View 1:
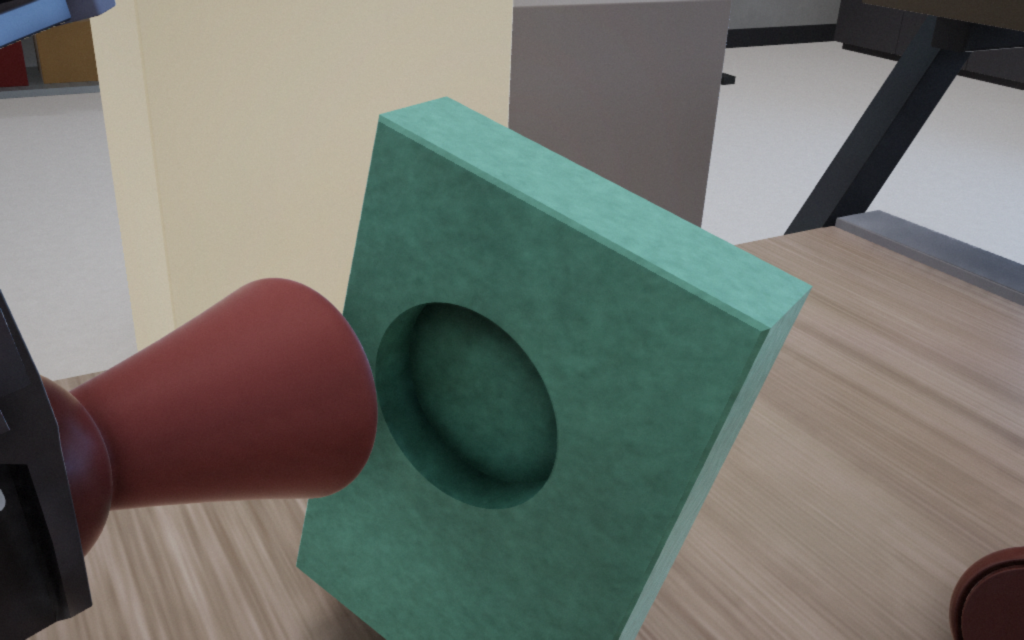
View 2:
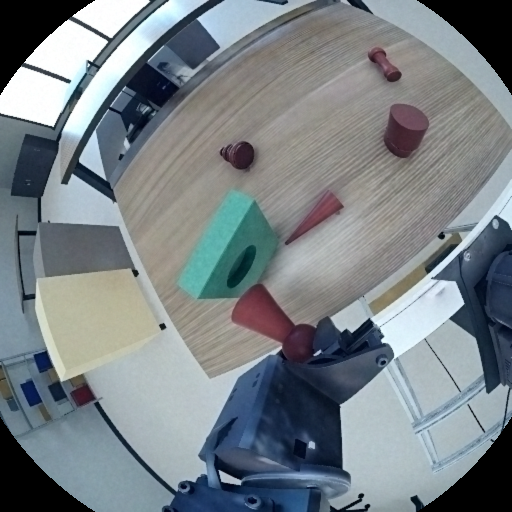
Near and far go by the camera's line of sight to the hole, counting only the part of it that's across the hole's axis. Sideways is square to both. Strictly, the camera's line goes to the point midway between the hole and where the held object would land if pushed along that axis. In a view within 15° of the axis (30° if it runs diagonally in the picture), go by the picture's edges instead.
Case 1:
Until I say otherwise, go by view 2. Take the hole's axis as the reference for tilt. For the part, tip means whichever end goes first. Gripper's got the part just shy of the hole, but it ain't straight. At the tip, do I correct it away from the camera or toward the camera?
Toward

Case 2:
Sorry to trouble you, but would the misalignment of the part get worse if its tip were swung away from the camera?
Yes

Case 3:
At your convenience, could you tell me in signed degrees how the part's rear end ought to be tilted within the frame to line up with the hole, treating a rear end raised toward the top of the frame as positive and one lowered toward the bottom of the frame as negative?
+4°

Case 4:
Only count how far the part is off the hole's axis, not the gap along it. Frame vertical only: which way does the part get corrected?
Toward the top
